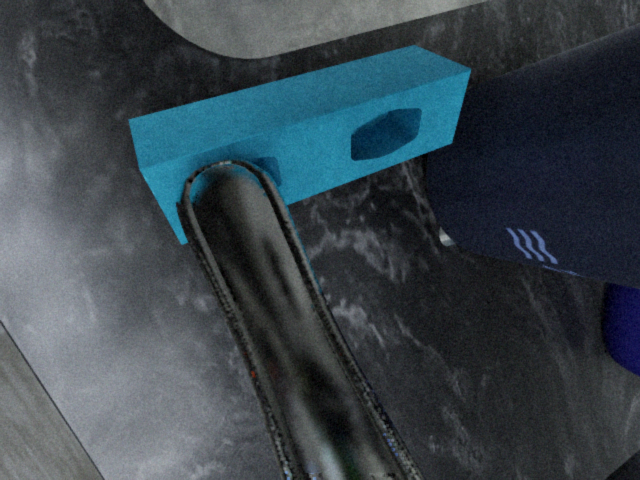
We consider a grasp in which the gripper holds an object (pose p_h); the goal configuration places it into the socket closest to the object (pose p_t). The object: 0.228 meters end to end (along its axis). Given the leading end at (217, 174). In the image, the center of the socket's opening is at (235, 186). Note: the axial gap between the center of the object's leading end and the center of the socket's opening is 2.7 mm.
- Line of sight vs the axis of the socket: 36°
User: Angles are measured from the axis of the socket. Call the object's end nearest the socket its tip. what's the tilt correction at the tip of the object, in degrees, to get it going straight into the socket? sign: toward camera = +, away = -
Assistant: +12°
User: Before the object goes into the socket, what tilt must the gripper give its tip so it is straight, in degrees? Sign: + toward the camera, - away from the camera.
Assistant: +12°
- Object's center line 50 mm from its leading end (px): (273, 300)
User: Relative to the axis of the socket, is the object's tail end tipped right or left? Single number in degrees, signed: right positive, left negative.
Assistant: -1
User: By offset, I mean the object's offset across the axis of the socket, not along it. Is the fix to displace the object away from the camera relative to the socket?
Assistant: Yes
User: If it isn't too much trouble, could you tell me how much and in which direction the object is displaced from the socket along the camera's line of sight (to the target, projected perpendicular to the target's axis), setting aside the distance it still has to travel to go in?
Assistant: 7.8 mm toward the camera
